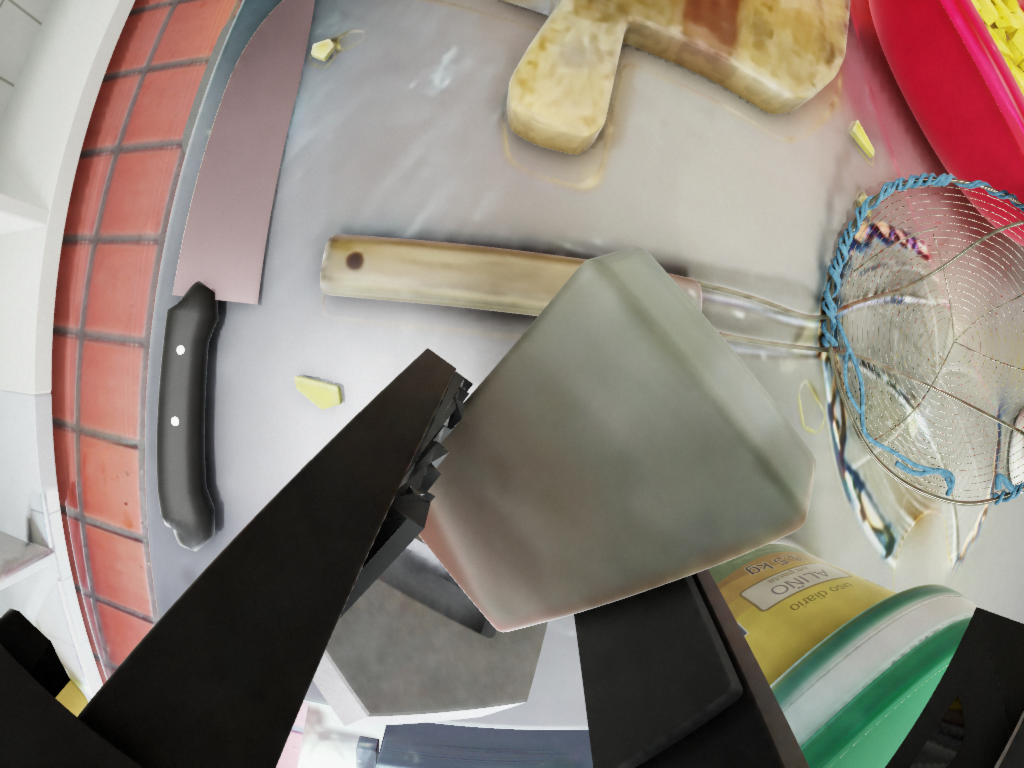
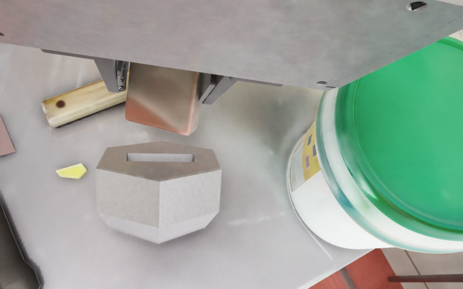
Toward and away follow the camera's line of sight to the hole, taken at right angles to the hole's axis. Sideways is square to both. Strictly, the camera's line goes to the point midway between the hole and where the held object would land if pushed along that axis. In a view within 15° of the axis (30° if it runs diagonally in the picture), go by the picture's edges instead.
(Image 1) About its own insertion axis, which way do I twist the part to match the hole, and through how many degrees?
Counterclockwise, through 22 degrees.
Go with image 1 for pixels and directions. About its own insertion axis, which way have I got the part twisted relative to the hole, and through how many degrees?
Clockwise, through 22 degrees.
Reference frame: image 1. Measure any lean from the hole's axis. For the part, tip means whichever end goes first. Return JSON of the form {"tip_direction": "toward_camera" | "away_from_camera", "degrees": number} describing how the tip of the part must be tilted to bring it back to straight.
{"tip_direction": "toward_camera", "degrees": 7}
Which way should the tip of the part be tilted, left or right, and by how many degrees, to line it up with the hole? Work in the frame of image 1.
Right, 7 degrees
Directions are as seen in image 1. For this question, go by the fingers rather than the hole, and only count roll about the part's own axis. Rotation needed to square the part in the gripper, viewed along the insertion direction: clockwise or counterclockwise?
Counterclockwise
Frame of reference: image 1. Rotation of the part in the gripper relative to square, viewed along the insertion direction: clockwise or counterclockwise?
Clockwise
